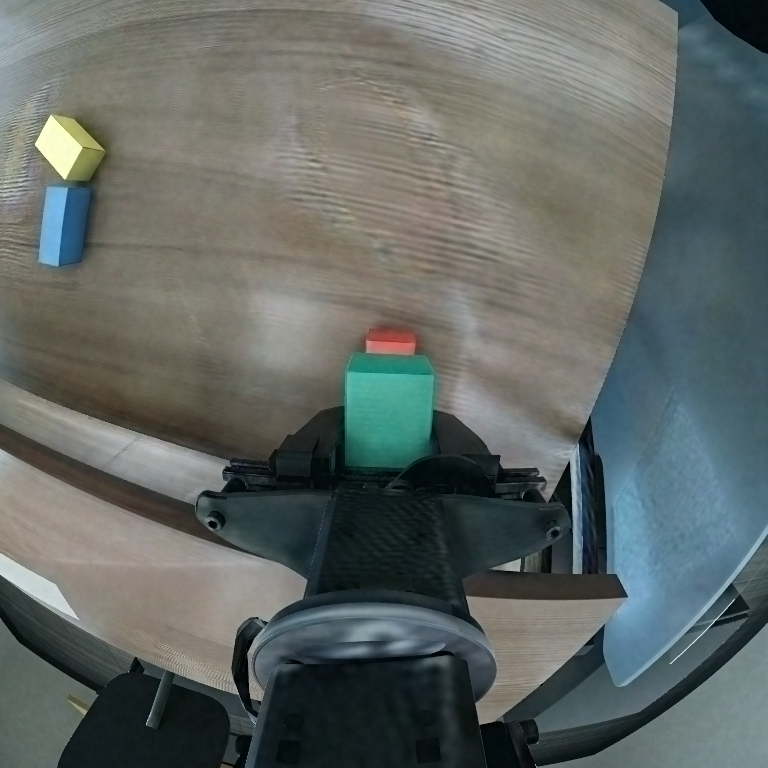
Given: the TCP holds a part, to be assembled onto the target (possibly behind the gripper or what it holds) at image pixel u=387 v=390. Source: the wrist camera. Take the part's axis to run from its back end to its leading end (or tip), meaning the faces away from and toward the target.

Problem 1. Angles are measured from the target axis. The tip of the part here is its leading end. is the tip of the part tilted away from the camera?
yes
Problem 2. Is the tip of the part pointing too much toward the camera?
No
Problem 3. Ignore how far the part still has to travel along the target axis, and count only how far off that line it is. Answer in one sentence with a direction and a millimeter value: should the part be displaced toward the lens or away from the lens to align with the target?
It should be displaced 13 mm away from the lens.
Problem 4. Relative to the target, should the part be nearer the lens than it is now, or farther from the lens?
Farther
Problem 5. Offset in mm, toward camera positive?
13 mm
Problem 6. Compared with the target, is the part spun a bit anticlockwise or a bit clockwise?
anticlockwise
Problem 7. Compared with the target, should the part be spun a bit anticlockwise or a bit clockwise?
clockwise
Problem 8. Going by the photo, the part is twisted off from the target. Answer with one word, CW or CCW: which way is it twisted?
CCW
